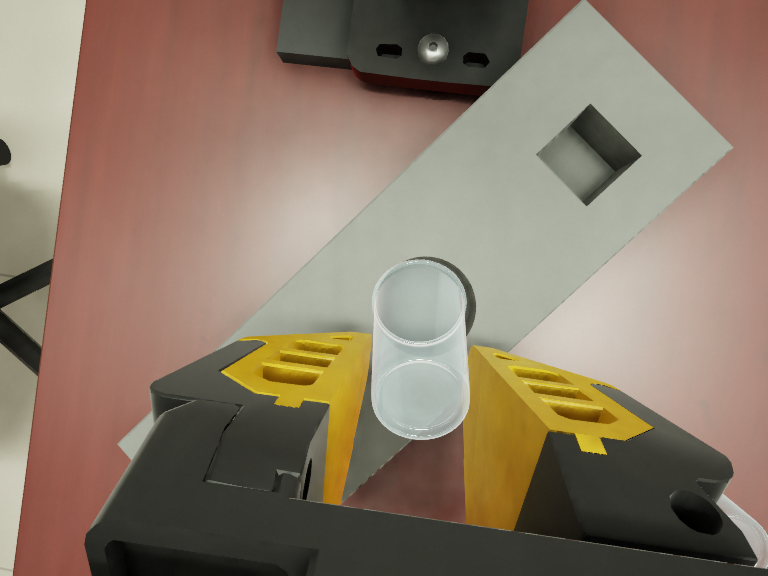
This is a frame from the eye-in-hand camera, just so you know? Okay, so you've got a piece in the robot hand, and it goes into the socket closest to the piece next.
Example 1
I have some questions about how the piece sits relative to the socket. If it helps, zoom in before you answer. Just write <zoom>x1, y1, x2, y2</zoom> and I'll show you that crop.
<zoom>270, 120, 570, 420</zoom>
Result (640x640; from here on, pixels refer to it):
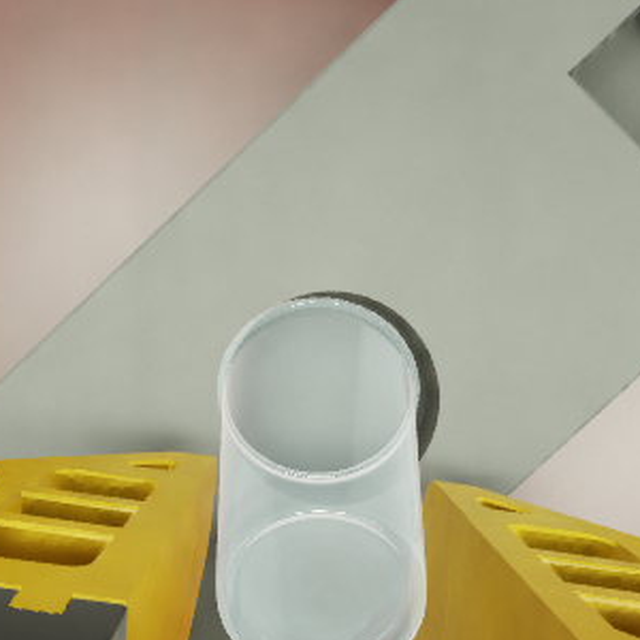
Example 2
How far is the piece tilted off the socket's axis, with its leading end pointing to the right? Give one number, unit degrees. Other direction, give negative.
-1
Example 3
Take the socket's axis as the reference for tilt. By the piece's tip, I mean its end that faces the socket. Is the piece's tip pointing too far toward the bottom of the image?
No
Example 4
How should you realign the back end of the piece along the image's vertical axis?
Tilt it up
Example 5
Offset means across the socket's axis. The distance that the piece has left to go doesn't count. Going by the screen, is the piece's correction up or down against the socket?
The correction is down on the screen.
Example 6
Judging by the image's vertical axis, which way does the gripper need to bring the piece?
Down
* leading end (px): [317, 390]
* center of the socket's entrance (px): [331, 398]
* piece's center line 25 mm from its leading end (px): [318, 467]
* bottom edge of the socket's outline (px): [331, 505]
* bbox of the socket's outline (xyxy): [224, 291, 439, 505]
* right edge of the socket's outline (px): [439, 398]
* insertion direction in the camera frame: [0.08, 0.00, 1.00]
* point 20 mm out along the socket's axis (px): [331, 404]
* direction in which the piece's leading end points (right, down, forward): [0.06, -0.39, 0.92]
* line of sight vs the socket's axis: 2°
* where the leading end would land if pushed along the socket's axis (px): [318, 389]
